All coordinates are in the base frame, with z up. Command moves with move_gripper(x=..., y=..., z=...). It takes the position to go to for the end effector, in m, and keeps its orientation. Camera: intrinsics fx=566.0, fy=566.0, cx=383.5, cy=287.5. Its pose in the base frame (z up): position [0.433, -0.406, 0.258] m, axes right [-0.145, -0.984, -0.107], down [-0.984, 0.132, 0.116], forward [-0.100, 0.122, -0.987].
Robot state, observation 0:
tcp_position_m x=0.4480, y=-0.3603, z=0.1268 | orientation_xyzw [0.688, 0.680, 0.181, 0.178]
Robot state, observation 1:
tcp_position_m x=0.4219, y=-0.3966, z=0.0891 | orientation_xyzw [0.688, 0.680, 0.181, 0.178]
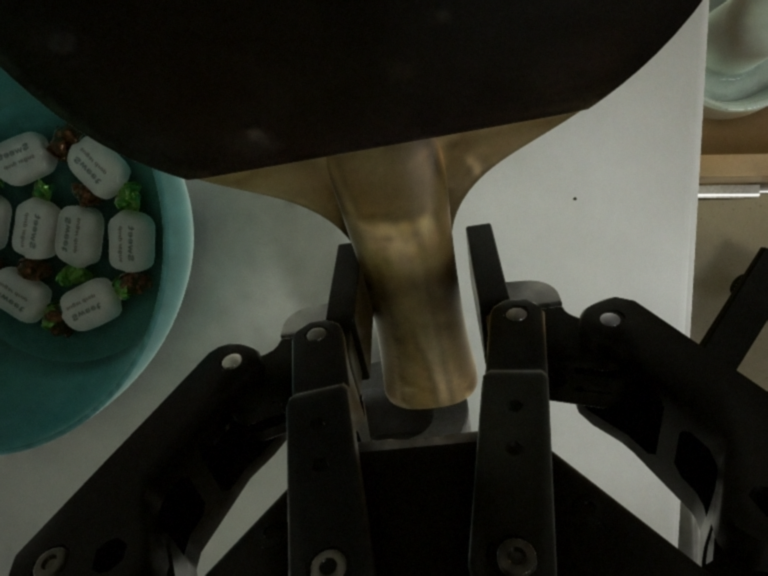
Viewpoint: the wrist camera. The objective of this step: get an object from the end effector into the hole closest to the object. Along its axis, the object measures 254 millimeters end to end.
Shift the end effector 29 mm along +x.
move_gripper(x=0.4509, y=-0.3966, z=0.0891)
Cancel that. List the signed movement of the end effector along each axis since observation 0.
x=-0.0261, y=-0.0363, z=-0.0377
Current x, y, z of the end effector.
x=0.4219, y=-0.3966, z=0.0891
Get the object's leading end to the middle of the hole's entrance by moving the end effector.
move_gripper(x=0.4096, y=-0.3783, z=0.0844)
